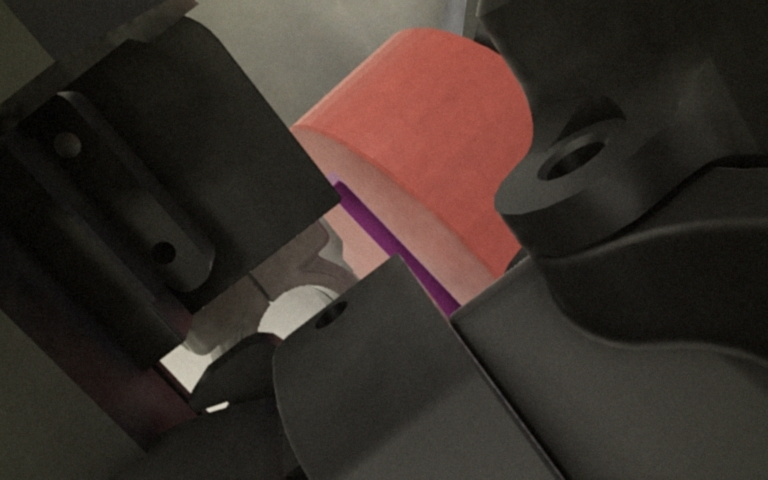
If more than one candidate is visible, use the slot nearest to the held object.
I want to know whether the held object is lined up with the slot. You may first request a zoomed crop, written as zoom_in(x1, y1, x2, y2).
zoom_in(250, 110, 570, 430)
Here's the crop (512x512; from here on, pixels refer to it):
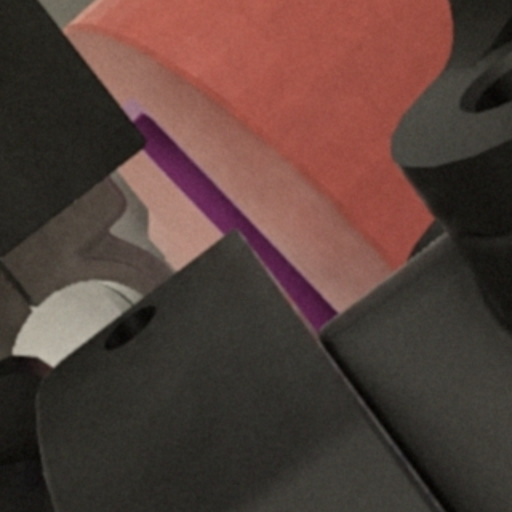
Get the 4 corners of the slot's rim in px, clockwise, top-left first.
(143, 108), (395, 372), (351, 367), (124, 131)
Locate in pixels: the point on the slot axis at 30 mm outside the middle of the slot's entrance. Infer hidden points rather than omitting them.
(113, 391)
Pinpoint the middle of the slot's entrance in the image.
(254, 247)
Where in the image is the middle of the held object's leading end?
(174, 272)
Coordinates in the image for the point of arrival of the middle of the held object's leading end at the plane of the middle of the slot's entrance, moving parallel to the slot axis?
(232, 214)
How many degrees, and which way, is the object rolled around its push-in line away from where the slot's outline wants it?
14° clockwise.
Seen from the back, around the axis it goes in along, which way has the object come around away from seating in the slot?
Clockwise
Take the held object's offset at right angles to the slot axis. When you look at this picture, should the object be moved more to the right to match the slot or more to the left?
right
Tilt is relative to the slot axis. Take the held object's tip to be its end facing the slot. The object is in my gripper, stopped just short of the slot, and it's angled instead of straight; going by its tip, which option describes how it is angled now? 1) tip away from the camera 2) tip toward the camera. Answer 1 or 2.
1
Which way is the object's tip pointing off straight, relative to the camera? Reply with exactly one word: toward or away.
away
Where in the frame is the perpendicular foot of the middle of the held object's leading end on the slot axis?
(198, 304)
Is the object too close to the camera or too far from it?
Too close
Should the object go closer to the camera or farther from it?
Farther
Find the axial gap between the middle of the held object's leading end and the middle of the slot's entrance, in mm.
12.2
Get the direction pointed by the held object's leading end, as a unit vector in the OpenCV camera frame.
[0.66, -0.64, 0.39]
